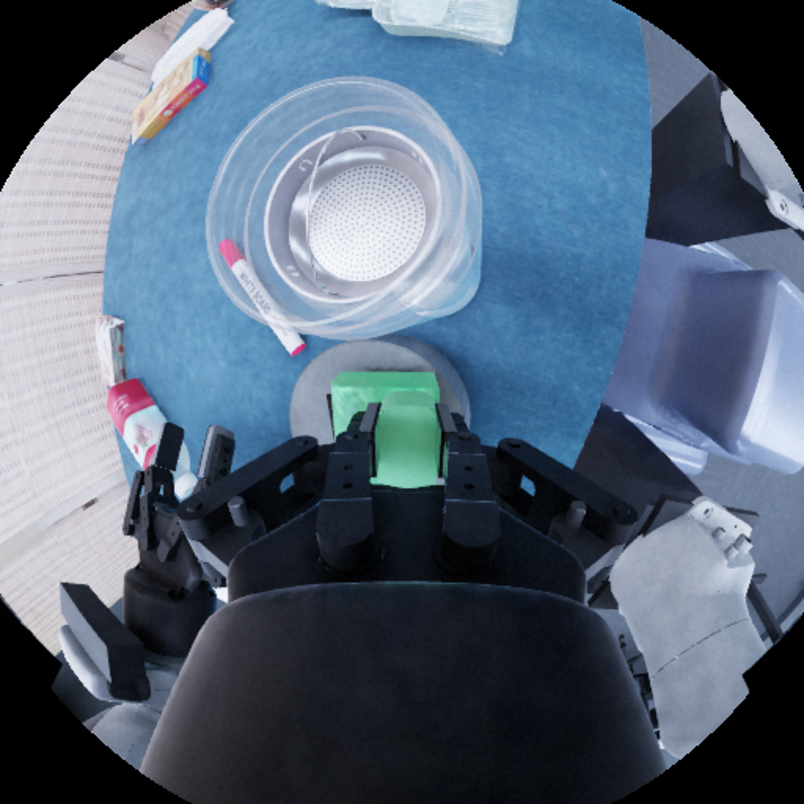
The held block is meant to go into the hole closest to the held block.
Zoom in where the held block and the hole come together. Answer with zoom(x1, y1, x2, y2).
zoom(270, 300, 540, 570)
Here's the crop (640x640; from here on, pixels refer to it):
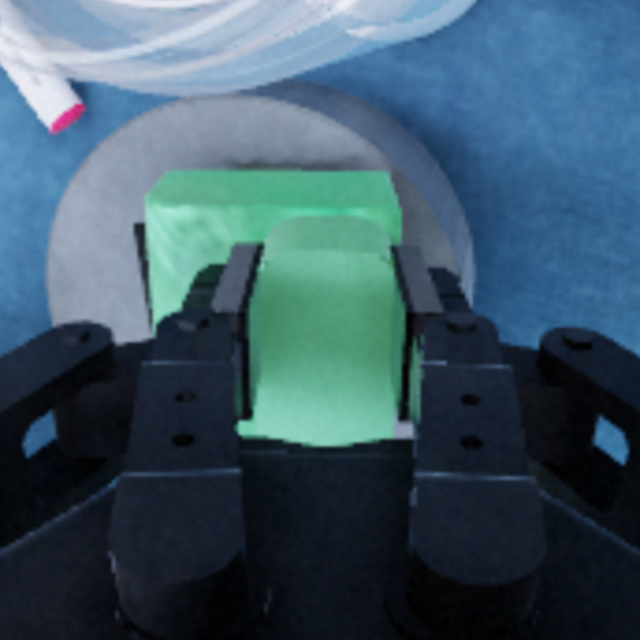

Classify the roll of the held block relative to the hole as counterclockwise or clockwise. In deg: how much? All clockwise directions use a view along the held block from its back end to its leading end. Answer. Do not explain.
clockwise, 6°

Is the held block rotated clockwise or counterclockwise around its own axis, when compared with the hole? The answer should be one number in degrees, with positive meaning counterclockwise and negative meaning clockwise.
-6

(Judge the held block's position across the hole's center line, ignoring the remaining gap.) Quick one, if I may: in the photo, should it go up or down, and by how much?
Down, 19.7 mm

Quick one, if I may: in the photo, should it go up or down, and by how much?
Down, 19.7 mm

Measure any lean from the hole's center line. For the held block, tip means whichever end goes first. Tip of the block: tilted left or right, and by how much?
Left by 13°

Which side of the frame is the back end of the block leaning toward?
Right

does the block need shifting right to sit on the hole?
no

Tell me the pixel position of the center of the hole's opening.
[237, 323]

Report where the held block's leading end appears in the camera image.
[278, 282]

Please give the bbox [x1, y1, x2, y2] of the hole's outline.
[132, 217, 342, 421]

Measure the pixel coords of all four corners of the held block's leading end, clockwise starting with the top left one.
[166, 169], [389, 170], [381, 384], [179, 381]

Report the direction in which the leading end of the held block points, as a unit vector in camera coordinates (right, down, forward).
[0.02, -0.31, 0.95]

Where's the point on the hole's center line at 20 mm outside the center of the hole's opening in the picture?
[213, 351]

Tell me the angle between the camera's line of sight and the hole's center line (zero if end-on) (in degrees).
31°

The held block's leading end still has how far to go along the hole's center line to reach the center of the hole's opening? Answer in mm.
12.0 mm

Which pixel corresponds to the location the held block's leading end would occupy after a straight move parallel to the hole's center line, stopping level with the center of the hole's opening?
[289, 268]

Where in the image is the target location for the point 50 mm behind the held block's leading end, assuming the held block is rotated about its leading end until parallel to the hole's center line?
[213, 362]
